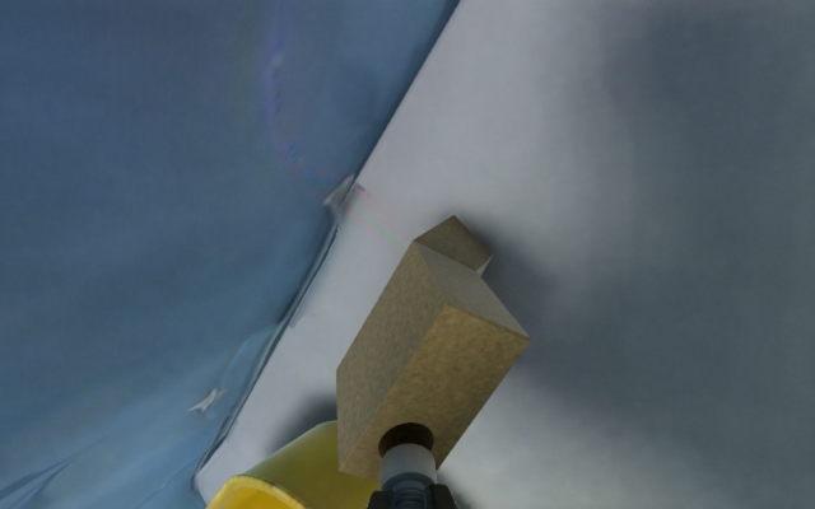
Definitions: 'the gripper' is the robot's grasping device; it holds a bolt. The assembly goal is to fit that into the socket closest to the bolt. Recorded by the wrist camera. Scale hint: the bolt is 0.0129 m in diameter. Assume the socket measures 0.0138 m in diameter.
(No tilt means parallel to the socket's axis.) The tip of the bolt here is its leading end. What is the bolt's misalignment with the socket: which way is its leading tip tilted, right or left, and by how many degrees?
Right, 8.3 degrees

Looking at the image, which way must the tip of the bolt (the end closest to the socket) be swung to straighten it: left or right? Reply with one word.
left

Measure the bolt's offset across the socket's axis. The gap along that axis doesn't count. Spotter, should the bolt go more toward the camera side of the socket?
Yes

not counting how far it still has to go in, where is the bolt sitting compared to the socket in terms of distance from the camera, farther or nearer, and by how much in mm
farther, 3 mm
